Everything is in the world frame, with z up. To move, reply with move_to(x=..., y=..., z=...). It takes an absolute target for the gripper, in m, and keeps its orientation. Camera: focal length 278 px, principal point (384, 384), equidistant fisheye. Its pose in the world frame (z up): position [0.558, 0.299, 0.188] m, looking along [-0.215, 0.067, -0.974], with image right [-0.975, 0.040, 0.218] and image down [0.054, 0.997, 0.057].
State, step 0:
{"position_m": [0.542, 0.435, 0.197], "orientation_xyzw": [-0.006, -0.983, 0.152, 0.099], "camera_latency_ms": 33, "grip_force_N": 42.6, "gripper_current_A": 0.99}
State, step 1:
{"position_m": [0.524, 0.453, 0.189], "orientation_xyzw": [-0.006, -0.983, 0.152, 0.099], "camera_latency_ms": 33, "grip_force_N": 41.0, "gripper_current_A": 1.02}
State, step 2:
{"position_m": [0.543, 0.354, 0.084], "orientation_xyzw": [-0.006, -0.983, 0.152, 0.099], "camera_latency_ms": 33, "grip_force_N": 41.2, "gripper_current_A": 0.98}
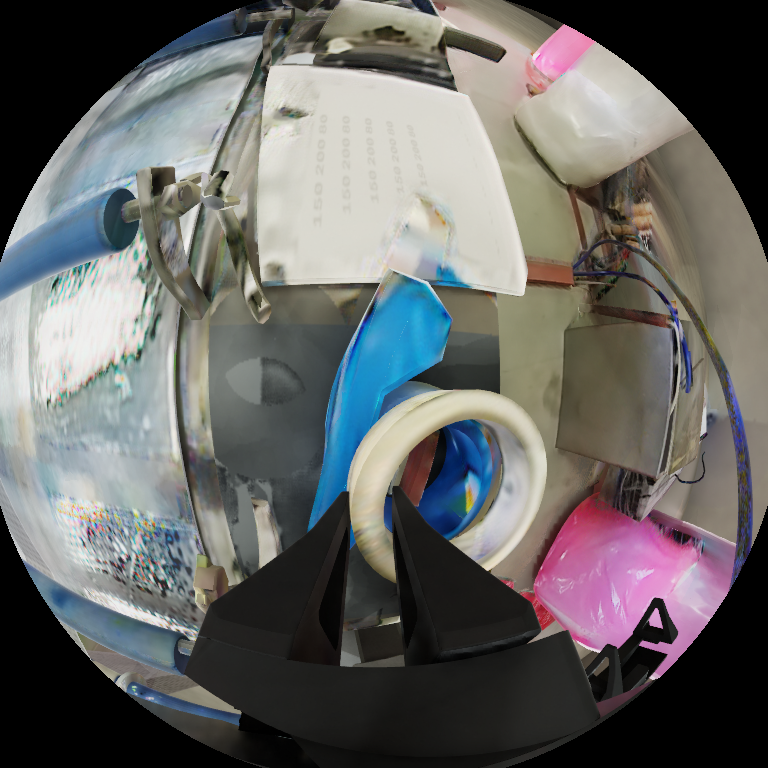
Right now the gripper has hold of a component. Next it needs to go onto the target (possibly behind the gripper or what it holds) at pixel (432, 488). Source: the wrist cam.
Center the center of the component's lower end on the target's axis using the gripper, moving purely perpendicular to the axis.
move_to(x=0.543, y=0.363, z=0.084)
